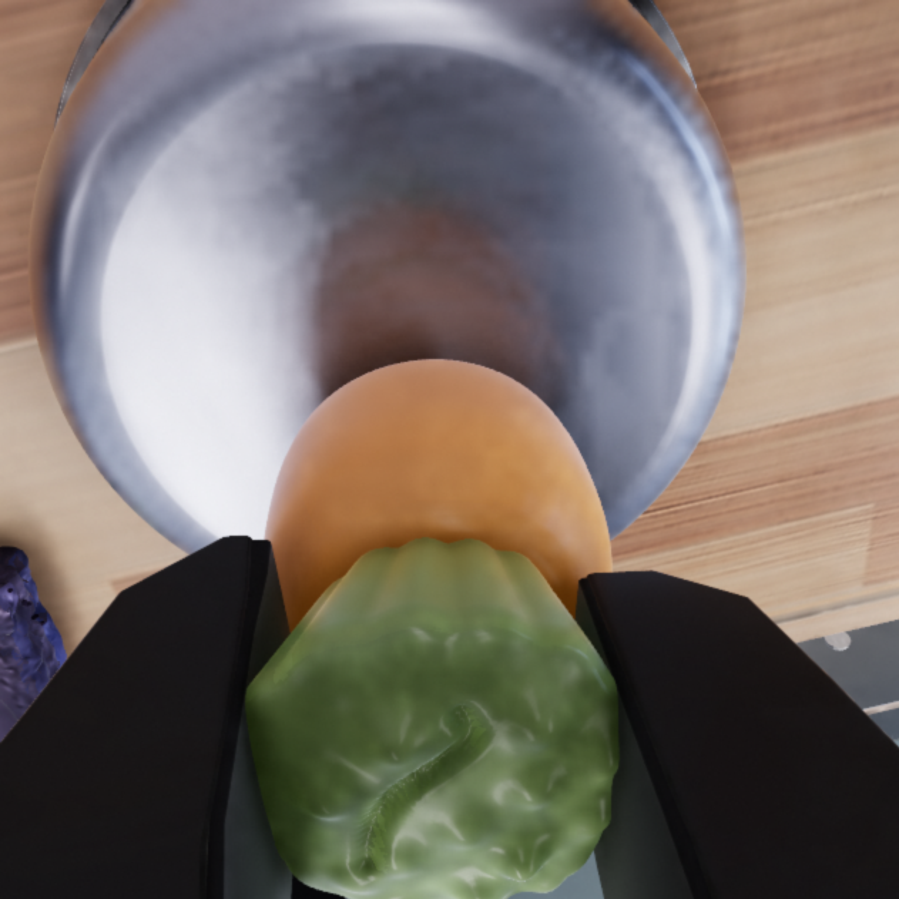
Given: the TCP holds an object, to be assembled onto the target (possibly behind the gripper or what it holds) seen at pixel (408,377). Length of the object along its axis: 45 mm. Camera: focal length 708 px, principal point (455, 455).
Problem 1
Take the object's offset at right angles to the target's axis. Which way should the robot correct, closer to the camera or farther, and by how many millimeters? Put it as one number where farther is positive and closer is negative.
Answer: -10.4 mm

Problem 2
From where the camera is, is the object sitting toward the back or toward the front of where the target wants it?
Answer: back

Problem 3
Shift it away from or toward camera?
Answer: Toward

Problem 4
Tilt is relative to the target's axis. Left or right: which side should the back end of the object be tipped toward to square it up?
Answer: Right

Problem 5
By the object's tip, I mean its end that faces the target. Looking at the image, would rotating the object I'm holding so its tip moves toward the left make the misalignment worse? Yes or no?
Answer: No

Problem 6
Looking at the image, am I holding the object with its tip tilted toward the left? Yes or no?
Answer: No

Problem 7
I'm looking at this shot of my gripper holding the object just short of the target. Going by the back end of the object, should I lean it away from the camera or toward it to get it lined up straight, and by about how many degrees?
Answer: Away from the camera, 4°

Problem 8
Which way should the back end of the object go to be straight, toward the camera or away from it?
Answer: Away from the camera, by 4°.

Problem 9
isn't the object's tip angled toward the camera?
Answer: no

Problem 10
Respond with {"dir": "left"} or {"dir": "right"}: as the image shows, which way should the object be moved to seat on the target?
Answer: {"dir": "left"}

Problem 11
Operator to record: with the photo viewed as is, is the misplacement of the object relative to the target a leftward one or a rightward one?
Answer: Rightward
